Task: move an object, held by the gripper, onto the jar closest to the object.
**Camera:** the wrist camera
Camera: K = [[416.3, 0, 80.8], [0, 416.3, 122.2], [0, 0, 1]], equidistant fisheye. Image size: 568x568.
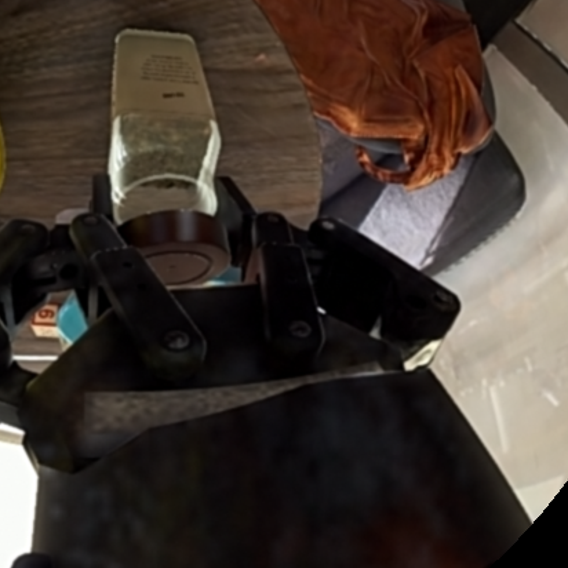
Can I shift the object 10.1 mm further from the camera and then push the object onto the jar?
Not yet. That move goes the wrong way. Swing the object's back end 6° nearer to the camera, pivoting on its leading end. Move the object 10.1 mm nearer to the camera. Then slide it straight on.
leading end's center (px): (167,240)
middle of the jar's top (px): (164,210)
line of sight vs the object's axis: 62°
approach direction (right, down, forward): [0.08, -0.63, 0.77]
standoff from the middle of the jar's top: 6.5 mm
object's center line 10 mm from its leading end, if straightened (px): (168,263)
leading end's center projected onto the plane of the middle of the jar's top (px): (166,226)
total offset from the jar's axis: 10.2 mm
